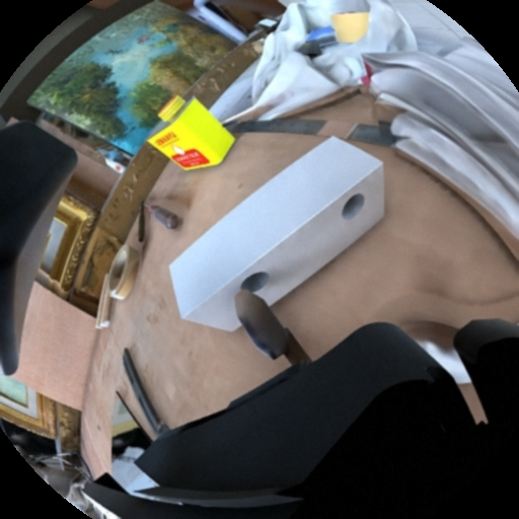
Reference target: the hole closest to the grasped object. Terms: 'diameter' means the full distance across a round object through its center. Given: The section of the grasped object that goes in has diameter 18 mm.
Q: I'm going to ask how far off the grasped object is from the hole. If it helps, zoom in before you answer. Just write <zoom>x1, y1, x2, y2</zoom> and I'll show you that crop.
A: <zoom>190, 240, 330, 380</zoom>
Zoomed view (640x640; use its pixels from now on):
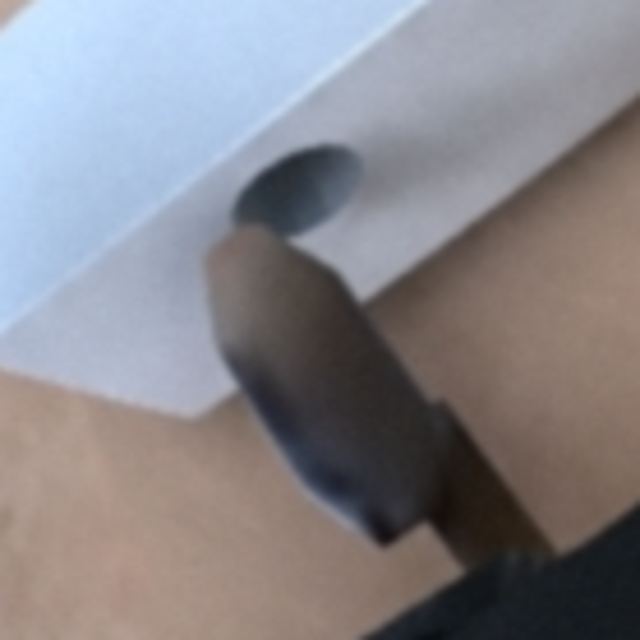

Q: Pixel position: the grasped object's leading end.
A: x=232, y=245

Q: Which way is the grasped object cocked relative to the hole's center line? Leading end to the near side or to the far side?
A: near side

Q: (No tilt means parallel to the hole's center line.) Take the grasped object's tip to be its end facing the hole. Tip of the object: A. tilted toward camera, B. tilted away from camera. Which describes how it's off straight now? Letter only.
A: A

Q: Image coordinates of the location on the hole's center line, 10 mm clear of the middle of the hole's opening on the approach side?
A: x=332, y=255

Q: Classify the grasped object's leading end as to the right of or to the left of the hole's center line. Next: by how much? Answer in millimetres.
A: left, 10 mm

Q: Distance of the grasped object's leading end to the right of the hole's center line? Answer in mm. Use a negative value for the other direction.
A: -10

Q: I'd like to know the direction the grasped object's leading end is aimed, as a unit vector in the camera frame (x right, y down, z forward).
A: [-0.56, -0.72, 0.42]

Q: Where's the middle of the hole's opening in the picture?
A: x=299, y=195

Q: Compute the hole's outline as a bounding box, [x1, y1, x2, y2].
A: [232, 144, 363, 241]

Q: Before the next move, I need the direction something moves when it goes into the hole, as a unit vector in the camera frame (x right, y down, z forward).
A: [-0.42, -0.68, 0.60]

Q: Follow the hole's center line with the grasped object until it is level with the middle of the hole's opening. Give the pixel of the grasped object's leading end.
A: x=222, y=225

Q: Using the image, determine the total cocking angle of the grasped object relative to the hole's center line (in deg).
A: 13 deg
